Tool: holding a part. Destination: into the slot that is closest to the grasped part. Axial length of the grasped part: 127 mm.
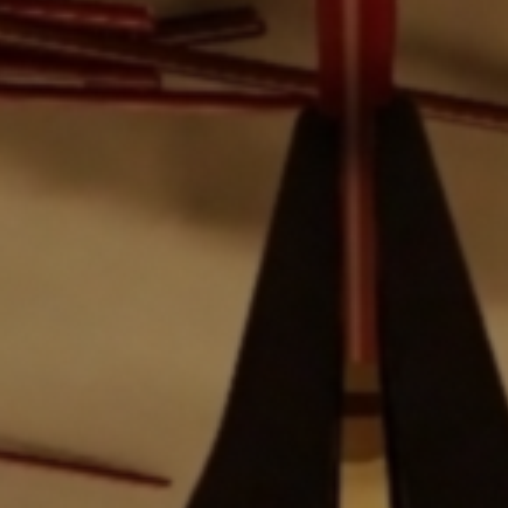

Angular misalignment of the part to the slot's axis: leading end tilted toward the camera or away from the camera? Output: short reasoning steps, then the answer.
If it were straight, the part would be seen about 22° from end-on
It's seen about 13° from end-on
Its rear end leans 22 - 13 = 9° toward the camera, so its leading end points away from the camera
Final answer: Away
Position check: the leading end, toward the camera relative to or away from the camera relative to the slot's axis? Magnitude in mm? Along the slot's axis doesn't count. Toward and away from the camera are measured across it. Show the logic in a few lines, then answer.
Leading end at (358, 356), slot at (358, 404)
Gap along the axis ≈ 23.5 mm
Pushed straight in, it lands at (359, 416)
Its miss has a component of 12.5 px toward the camera
Scale that way ≈ 6.47 px/mm
Offset = 12.5 / 6.47 = 1.9 mm
Final answer: Toward, 1.9 mm
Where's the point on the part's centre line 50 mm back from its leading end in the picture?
(357, 246)
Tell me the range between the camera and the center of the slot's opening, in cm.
23.6 cm
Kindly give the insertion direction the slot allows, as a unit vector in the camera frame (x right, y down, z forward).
[-0.05, 0.57, 0.82]
